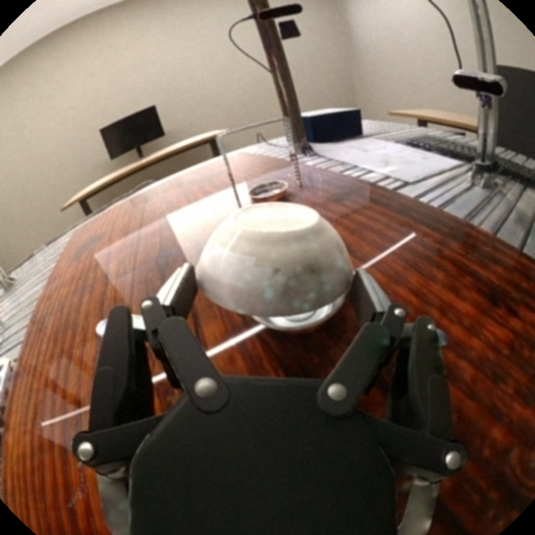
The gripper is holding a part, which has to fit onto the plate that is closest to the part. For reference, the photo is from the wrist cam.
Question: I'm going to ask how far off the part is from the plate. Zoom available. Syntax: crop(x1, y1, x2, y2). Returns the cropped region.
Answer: crop(180, 180, 410, 410)
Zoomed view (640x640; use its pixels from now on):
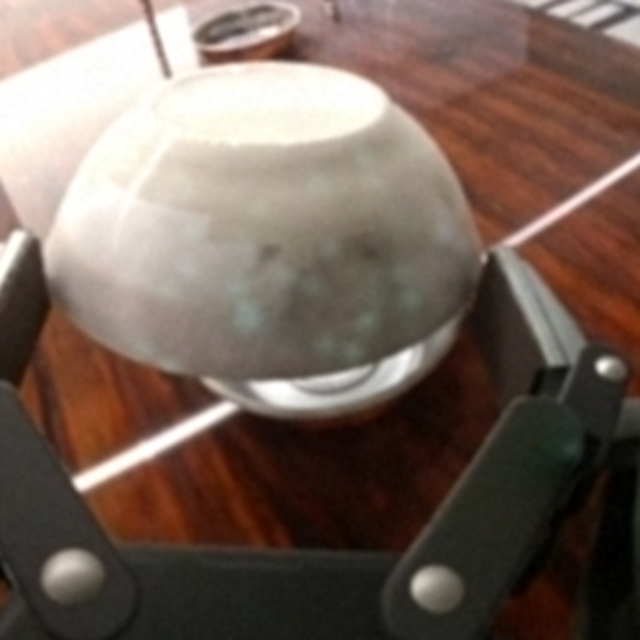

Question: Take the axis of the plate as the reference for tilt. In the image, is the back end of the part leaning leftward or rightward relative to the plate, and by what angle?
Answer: Rightward, 12°

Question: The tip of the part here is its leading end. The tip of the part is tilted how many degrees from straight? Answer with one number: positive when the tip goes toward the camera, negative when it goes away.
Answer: +7°

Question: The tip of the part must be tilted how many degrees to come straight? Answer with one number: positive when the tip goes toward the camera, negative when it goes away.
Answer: -7°

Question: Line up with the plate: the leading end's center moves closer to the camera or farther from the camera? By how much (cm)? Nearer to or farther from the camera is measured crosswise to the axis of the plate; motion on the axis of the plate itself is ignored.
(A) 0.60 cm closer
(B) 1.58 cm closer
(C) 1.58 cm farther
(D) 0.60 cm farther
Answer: D

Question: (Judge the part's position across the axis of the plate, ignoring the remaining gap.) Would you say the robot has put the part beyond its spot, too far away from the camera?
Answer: No

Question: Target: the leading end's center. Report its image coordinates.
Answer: [265, 231]

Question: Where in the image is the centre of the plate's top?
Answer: [318, 296]

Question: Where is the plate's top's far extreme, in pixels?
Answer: [296, 211]

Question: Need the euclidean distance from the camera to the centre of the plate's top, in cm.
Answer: 17.8 cm

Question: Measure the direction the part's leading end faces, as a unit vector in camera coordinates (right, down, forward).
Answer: [0.01, 0.85, 0.52]

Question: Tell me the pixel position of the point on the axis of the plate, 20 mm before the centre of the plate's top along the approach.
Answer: [306, 238]

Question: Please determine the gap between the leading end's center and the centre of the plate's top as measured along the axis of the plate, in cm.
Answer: 2.93 cm

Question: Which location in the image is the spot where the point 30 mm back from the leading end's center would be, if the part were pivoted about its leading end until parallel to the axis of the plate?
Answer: [236, 117]

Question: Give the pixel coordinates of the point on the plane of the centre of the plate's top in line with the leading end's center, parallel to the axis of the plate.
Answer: [287, 320]

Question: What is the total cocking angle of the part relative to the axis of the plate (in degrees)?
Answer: 14 deg
